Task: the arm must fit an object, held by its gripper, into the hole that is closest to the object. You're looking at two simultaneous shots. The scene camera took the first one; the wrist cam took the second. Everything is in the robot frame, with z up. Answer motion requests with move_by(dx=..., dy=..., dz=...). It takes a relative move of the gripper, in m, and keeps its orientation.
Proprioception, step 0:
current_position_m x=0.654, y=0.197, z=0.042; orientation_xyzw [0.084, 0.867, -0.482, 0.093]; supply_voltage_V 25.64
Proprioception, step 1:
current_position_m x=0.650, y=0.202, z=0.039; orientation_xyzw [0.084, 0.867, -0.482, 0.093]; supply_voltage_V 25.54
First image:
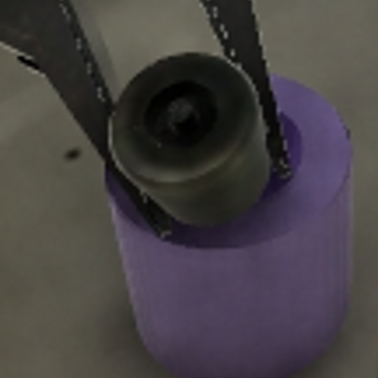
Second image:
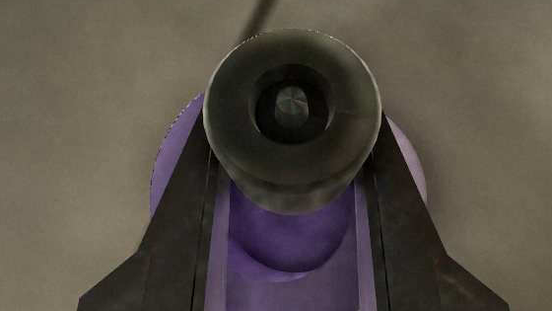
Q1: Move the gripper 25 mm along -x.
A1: move_by(dx=-0.025, dy=0.000, dz=0.000)
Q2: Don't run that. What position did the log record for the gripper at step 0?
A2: x=0.654, y=0.197, z=0.042
